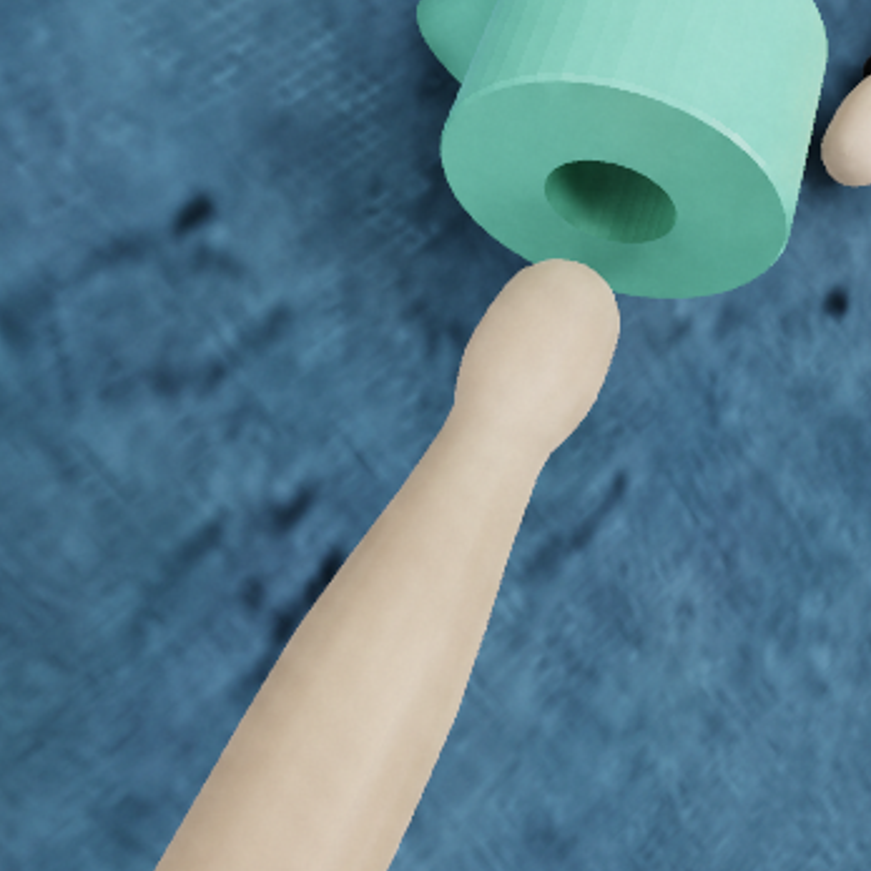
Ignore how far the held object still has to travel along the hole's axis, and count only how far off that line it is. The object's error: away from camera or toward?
Away from the camera.
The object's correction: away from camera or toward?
Toward the camera.
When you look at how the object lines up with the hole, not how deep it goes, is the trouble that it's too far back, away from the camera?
Yes
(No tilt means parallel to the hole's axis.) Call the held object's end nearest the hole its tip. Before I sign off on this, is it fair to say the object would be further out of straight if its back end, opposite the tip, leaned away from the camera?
No
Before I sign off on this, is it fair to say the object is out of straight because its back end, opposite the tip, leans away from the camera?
No
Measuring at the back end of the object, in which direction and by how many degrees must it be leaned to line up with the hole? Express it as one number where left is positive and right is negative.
-7.7°
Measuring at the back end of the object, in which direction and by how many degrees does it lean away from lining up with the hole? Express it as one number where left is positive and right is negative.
+7.7°
